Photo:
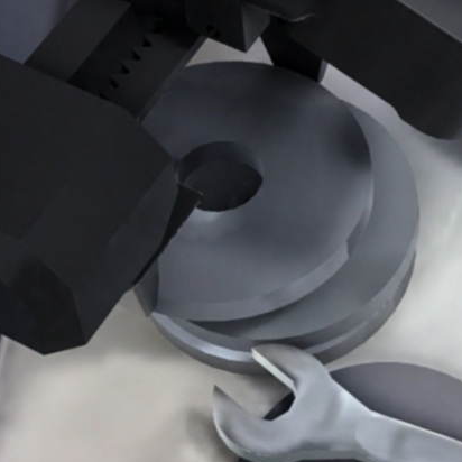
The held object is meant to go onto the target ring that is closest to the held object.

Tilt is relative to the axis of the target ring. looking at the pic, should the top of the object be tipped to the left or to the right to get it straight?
left
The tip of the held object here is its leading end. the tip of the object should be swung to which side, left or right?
right
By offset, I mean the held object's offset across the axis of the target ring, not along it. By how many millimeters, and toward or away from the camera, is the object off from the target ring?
1.6 mm toward the camera.
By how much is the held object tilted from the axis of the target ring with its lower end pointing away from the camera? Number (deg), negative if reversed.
-5
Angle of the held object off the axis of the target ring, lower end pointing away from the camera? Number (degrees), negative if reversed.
-5
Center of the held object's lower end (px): (222, 194)
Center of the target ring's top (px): (271, 208)
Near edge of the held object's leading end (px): (252, 316)
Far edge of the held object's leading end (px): (195, 84)
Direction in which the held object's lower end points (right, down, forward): [0.08, 0.60, 0.79]
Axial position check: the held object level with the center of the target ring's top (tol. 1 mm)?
No
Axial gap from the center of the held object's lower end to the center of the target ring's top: 1.44 cm
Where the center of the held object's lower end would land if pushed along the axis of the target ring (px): (230, 224)
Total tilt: 6 deg
